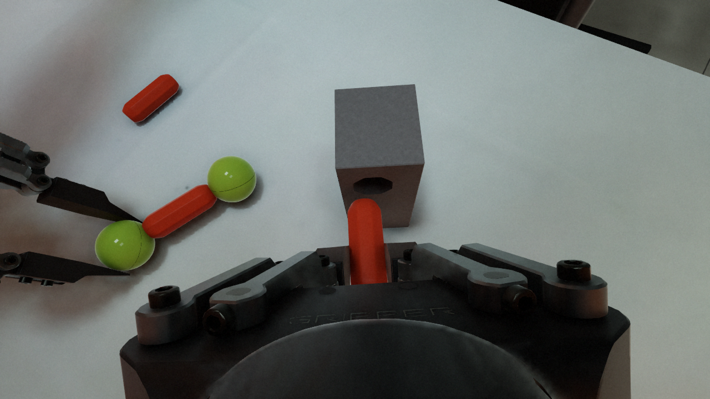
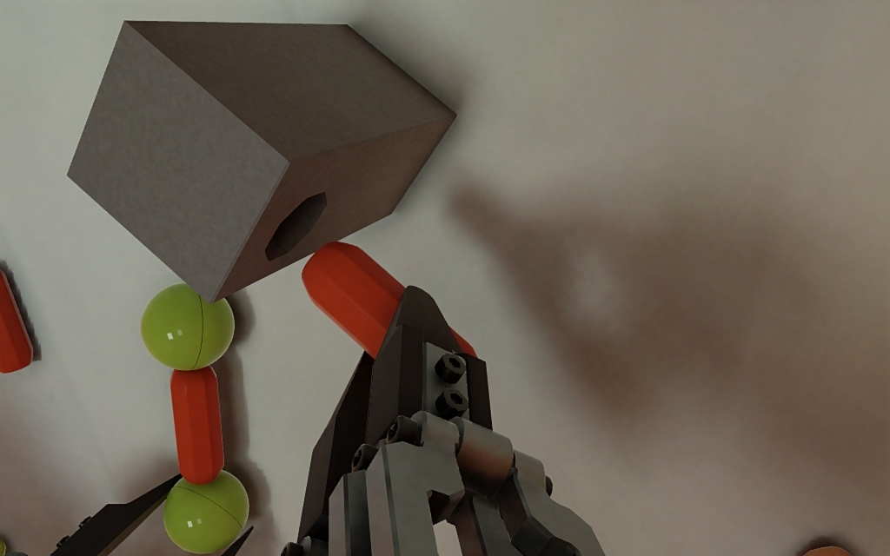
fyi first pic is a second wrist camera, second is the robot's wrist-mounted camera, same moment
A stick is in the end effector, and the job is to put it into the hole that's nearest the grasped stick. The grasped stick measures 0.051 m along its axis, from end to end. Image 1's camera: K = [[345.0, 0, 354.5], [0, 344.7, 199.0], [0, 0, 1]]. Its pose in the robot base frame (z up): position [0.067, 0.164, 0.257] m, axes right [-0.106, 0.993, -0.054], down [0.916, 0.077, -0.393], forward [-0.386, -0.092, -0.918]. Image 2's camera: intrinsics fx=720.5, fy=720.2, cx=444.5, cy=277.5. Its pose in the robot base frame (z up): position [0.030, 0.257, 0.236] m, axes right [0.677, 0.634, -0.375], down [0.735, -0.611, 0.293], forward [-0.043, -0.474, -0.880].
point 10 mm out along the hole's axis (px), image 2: (326,252)
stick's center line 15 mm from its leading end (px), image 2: (360,297)
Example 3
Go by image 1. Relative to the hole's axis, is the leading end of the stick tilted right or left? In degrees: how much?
1° left
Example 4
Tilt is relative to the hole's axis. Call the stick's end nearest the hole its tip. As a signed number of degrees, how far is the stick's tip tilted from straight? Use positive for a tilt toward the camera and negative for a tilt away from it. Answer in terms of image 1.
-4°
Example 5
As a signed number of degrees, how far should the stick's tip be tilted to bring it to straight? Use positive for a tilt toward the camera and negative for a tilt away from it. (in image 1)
+4°
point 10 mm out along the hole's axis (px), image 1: (373,203)
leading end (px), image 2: (318,259)
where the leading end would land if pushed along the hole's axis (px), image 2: (295,239)
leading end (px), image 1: (363,203)
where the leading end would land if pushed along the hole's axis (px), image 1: (363,189)
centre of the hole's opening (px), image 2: (296,226)
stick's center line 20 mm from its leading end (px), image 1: (366,237)
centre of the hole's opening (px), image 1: (372,186)
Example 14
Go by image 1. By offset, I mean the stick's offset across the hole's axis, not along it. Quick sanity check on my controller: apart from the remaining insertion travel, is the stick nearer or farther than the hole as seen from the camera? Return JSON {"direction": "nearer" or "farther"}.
{"direction": "farther"}
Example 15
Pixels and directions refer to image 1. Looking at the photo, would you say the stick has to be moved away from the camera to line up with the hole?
No
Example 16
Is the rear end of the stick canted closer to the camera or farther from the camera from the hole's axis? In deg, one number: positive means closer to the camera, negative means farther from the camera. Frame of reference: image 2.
4
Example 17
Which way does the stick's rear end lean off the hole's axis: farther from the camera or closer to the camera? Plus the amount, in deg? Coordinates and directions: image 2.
4° closer
